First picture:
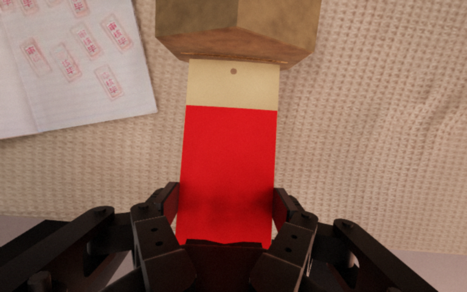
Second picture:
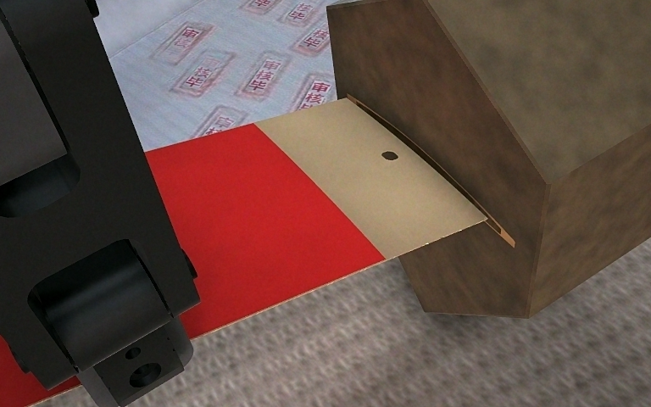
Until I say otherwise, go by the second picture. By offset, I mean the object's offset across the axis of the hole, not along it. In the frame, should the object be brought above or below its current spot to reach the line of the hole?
Below

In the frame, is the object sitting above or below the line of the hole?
Above

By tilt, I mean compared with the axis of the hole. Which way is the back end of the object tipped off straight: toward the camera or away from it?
The back end is tipped toward the camera.

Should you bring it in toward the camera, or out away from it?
Out away from it

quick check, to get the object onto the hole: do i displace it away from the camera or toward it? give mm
away from the camera, 5 mm

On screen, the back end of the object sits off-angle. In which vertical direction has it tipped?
Up

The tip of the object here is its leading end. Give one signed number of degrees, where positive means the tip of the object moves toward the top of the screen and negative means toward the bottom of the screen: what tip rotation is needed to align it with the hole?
8
